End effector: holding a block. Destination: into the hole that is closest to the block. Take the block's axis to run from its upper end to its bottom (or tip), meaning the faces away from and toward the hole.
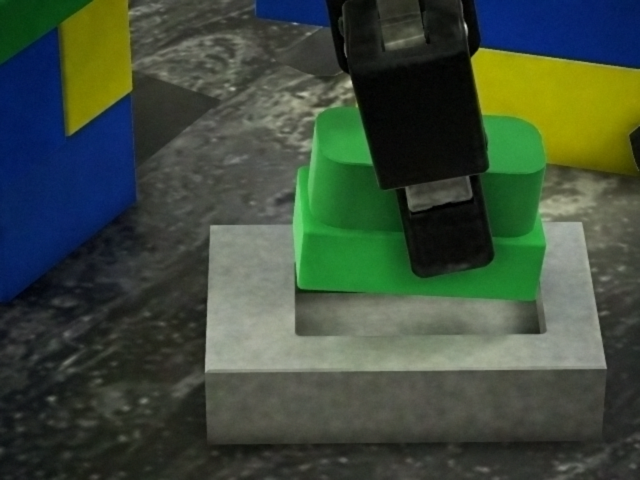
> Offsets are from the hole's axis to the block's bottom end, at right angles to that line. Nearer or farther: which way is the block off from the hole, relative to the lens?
Nearer
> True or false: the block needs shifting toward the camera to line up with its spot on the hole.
False
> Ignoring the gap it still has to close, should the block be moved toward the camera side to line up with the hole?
No
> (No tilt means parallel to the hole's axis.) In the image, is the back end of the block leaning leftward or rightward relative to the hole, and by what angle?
Rightward, 6°
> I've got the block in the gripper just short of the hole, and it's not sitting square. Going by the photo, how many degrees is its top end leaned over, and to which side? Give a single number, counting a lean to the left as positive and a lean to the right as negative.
-6°
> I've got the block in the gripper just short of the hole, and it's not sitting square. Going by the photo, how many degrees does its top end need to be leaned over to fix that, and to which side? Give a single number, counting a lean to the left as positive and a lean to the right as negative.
6°
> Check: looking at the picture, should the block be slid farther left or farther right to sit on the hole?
Farther right
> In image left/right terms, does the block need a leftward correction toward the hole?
No
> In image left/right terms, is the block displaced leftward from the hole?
Yes
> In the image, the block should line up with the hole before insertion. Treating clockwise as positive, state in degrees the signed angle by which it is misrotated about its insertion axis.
-2°
